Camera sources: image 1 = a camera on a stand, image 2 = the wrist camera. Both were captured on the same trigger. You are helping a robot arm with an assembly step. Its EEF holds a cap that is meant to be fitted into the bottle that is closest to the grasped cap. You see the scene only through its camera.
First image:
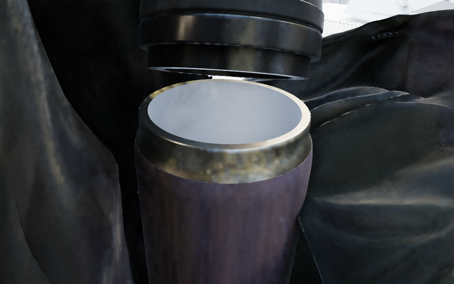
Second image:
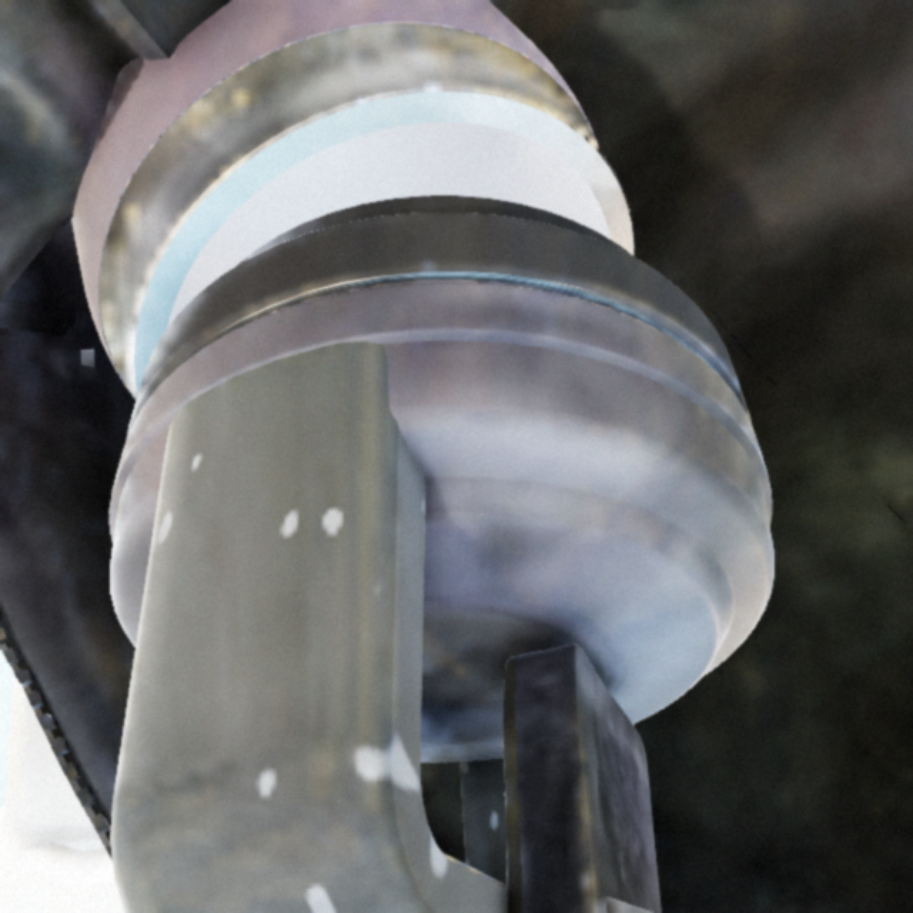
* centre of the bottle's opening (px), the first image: x=225, y=106
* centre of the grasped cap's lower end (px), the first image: x=228, y=74
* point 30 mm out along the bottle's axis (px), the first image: x=227, y=40
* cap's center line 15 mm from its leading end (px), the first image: x=230, y=38
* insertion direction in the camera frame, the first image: [-0.04, 0.87, 0.49]
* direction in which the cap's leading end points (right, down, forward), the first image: [-0.07, 0.99, 0.16]
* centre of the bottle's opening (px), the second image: x=404, y=346
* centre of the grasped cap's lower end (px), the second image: x=440, y=412
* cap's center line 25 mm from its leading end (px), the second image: x=444, y=566
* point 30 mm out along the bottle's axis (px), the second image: x=483, y=490
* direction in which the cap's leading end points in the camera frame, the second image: [-0.03, -0.78, 0.63]
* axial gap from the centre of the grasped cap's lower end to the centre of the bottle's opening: 15.5 mm
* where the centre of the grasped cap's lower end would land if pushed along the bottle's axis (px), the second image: x=403, y=342
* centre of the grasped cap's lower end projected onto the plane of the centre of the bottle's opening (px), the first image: x=226, y=106

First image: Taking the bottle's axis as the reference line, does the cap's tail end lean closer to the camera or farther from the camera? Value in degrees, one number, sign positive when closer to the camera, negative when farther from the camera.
-20

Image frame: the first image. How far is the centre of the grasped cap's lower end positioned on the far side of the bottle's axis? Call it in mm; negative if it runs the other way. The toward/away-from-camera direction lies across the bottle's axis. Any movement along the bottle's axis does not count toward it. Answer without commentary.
0.2

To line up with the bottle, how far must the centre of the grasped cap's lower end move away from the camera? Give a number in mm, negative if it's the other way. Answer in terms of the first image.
-0.2

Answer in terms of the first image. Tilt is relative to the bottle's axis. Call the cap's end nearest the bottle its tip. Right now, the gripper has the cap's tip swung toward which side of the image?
Left

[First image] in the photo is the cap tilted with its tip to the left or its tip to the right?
left
